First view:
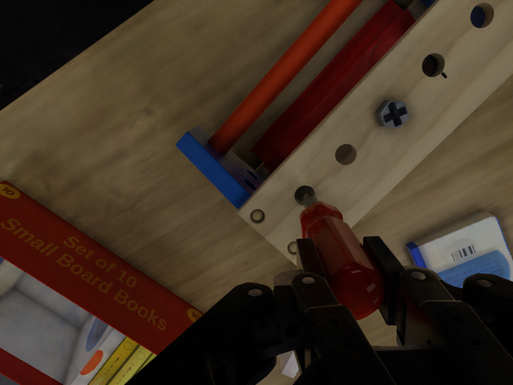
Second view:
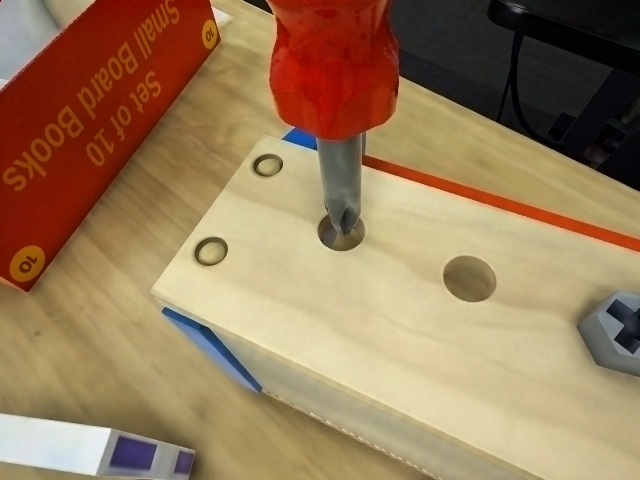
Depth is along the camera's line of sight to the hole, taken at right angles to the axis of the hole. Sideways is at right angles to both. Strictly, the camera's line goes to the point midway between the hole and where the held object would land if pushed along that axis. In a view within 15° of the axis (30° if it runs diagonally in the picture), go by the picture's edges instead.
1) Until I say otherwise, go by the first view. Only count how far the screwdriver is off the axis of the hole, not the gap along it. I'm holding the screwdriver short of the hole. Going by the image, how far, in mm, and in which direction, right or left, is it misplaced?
1.6 mm, right
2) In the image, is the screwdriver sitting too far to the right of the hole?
Yes
